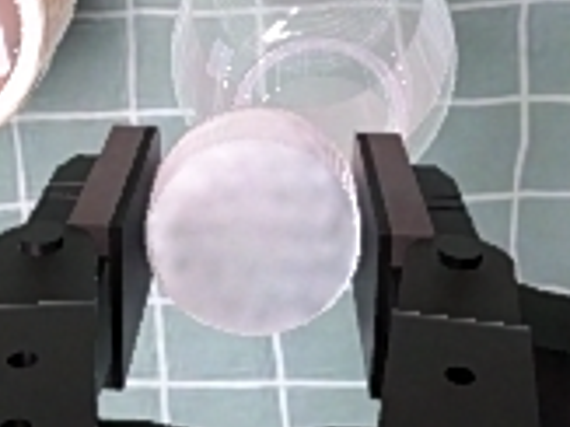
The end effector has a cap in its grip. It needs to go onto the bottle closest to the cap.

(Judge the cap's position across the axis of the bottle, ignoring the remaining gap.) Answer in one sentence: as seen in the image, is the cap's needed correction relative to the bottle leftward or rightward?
Its needed correction is rightward.

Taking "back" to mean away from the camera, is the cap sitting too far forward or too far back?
too far back

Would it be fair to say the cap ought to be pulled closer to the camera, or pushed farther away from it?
pulled

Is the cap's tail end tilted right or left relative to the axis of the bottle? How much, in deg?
0.5° right

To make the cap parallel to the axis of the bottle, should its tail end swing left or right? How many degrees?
0.5° left
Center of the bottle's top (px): [322, 151]
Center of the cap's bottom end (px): [254, 200]
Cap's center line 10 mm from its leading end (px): [253, 230]
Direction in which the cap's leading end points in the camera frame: [0.02, -0.26, 0.97]
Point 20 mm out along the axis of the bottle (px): [327, 205]
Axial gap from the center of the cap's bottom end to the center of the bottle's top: 14.3 mm
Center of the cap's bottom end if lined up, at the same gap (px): [325, 188]
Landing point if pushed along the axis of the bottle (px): [256, 162]
